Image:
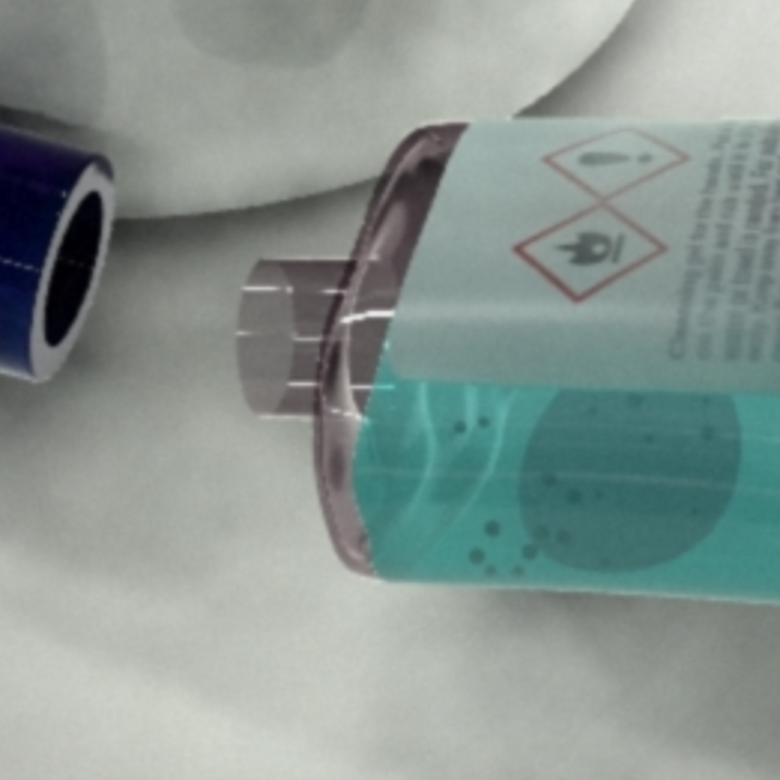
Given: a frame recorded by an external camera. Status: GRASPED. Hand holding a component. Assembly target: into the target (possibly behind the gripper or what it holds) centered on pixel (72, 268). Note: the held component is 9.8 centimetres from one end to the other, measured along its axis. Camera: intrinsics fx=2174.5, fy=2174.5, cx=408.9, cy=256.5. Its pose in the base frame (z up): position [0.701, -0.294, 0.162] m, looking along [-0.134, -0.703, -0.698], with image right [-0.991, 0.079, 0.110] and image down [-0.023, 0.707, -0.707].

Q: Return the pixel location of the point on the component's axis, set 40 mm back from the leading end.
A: (691, 349)

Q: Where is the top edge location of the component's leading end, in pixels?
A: (271, 257)

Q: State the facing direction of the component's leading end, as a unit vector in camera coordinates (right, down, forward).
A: [-0.95, -0.02, 0.30]

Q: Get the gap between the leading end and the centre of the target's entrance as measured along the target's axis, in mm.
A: 19.1 mm

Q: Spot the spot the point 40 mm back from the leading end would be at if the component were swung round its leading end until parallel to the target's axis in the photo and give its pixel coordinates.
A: (684, 445)

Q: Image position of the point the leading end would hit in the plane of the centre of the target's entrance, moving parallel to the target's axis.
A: (73, 286)

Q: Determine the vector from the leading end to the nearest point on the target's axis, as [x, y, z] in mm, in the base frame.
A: [0.1, 0.2, 2.6]

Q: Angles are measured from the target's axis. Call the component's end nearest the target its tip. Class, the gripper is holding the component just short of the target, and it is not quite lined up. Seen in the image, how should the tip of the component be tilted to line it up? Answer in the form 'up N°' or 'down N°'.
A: up 12°

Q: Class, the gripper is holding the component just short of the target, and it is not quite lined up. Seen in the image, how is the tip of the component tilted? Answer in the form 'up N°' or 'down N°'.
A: down 12°

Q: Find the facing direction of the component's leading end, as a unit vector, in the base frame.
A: [0.91, -0.30, -0.30]

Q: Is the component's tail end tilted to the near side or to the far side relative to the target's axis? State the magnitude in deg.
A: Near side, 13°

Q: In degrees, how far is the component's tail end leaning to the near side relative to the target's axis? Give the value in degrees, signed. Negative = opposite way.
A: 13

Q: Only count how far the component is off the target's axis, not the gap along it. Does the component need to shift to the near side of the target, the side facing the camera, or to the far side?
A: near

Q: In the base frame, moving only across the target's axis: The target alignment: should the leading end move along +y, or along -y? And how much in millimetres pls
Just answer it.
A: +y, 0.2 mm

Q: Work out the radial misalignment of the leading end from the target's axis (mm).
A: 2.6 mm
